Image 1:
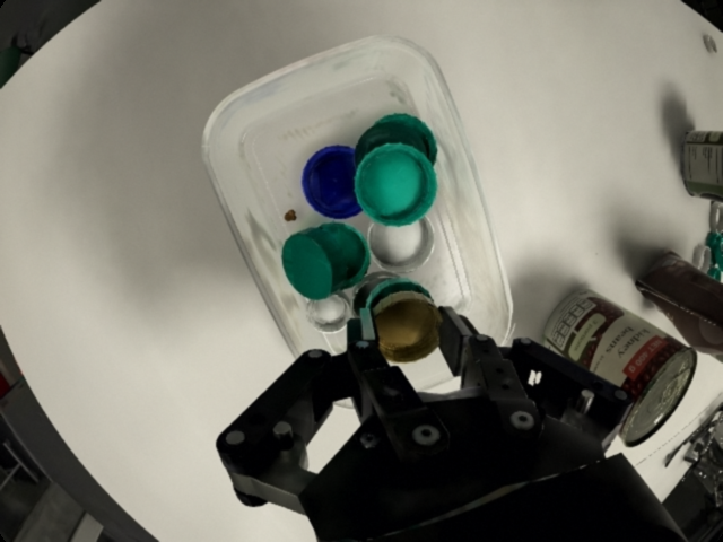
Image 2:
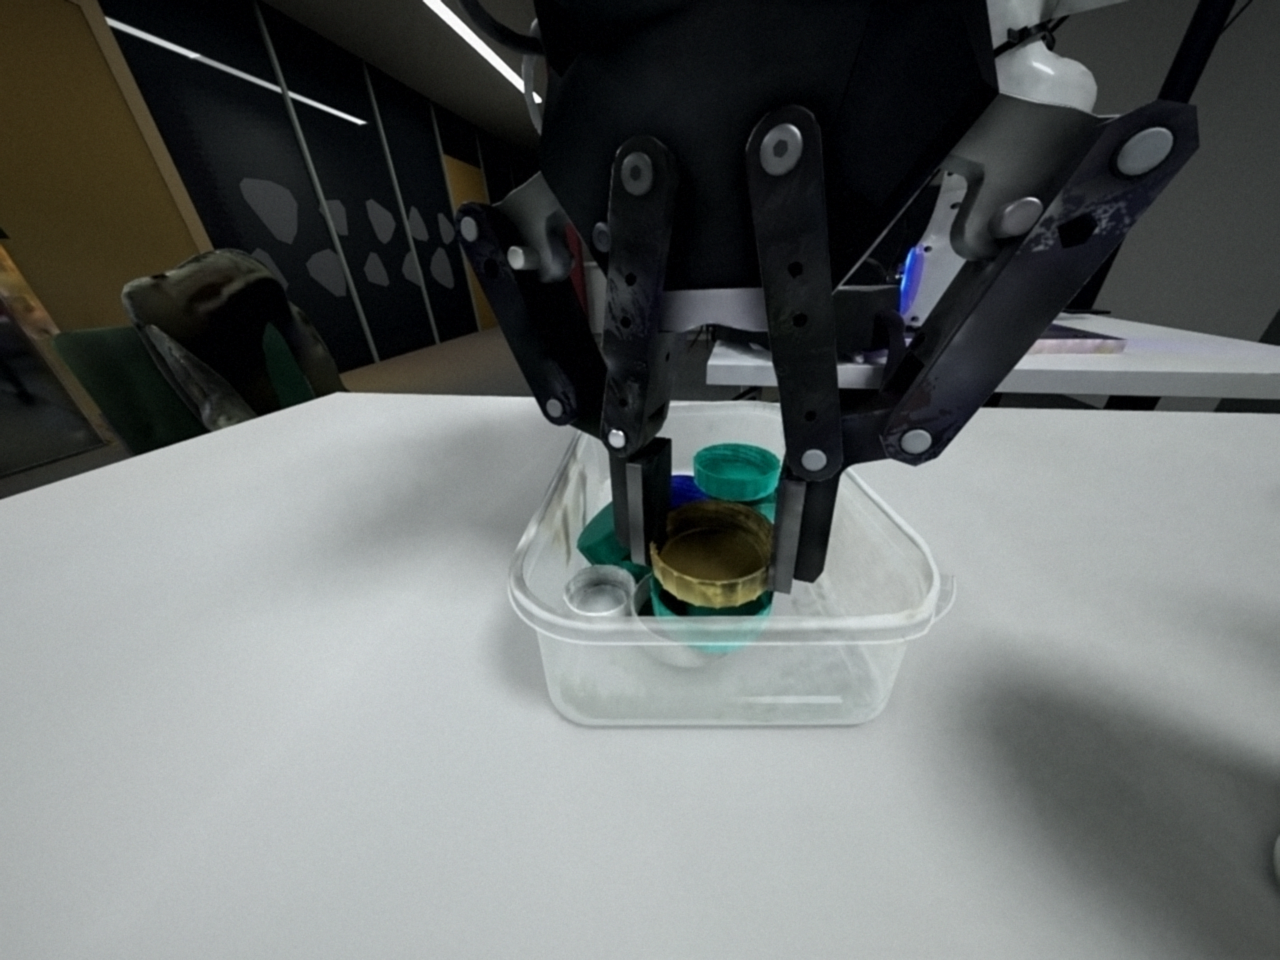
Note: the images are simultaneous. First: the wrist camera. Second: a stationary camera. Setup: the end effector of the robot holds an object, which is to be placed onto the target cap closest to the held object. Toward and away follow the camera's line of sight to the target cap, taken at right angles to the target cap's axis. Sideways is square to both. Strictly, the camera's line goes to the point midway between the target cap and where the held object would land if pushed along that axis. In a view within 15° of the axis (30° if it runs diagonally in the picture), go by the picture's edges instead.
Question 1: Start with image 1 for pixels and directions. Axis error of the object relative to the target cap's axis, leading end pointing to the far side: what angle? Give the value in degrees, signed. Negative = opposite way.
-4
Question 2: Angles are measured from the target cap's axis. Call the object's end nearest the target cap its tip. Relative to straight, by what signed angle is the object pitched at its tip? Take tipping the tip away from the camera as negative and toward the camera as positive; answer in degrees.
+4°
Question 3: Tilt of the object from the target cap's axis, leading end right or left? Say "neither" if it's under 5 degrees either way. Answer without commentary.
neither
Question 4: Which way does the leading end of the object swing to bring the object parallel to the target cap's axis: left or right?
left
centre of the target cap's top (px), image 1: [401, 315]
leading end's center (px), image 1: [404, 322]
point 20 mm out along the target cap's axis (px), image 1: [407, 332]
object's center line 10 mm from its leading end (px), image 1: [407, 332]
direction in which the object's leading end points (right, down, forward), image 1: [-0.04, -0.37, 0.93]
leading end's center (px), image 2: [712, 561]
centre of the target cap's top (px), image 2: [711, 581]
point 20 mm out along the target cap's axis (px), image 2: [714, 532]
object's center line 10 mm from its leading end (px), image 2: [712, 538]
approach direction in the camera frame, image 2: [0.05, 0.88, 0.46]
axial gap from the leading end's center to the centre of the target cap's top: 8.3 mm
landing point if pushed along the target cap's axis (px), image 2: [711, 581]
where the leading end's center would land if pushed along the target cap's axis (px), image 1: [401, 316]
